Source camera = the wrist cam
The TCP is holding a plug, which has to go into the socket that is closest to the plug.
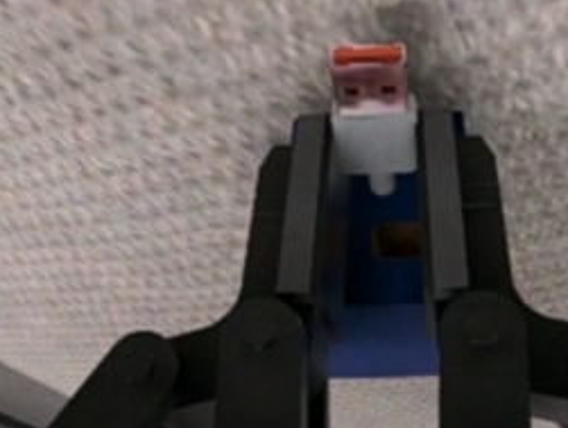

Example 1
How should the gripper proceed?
Move the plug 5.5 mm right and 9.4 mm towards the camera. Then push it straight in.

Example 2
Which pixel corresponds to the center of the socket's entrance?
(414, 240)

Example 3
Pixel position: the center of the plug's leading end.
(383, 185)

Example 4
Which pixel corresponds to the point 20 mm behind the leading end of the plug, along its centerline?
(375, 122)

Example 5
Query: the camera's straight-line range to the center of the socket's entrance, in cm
13.3 cm

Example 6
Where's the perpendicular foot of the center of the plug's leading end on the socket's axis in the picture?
(413, 223)

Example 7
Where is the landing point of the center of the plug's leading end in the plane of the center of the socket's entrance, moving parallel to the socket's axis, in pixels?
(384, 203)
